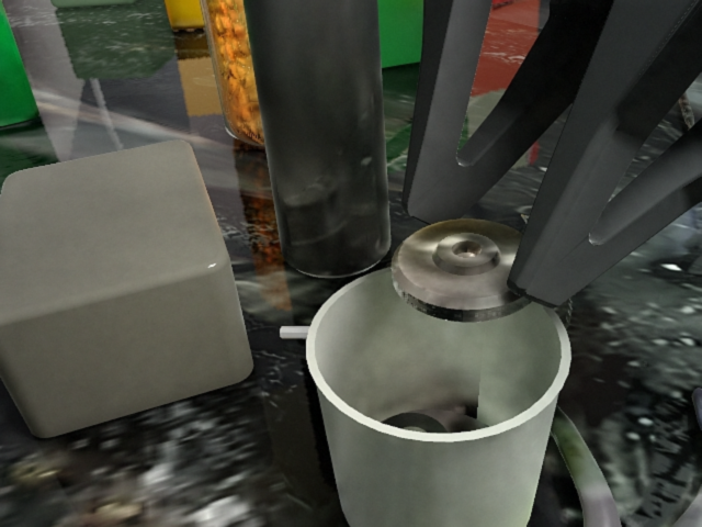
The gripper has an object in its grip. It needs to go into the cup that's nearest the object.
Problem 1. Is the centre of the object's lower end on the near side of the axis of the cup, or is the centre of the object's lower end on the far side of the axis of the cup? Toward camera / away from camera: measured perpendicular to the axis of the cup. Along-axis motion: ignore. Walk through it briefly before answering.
Lower end at (466, 276), cup at (434, 336)
Gap along the axis ≈ 18.9 mm
Pushed straight in, it lands at (463, 343)
Its miss has a component of 5.8 px to the near side
Scale that way ≈ 2.96 px/mm
Offset = 5.8 / 2.96 = 2.0 mm
Answer: Near side
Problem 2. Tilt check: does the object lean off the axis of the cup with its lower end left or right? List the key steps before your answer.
Lower end at (466, 276)
10 mm back along its center line: (466, 236)
If it were straight, that would be at (468, 236)
The difference has a component of 1.6 px left
At about 5.08 px/mm, that's 1.6 / 5.08 = 0.3 mm
Its top leans asin(0.3 / 10) = 2° that way, so its lower end points right
Answer: Right
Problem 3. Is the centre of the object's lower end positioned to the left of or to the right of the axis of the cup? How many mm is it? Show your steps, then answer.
Lower end at (466, 276), cup at (434, 336)
Gap along the axis ≈ 18.9 mm
Pushed straight in, it lands at (463, 343)
Its miss has a component of 28.8 px right
Scale that way ≈ 4.42 px/mm
Offset = 28.8 / 4.42 = 6.5 mm
Answer: 6.5 mm right
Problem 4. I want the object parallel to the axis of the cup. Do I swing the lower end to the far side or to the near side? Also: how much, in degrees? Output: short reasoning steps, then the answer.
If it were straight, the object would be seen about 54° from end-on
It's seen about 53° from end-on
Its top leans 54 - 53 = 1° to the near side, so its lower end points to the far side
Answer: 1° to the near side
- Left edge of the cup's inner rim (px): (316, 331)
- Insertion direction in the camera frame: [0.07, 0.82, 0.57]
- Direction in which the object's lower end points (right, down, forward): [0.10, 0.81, 0.58]
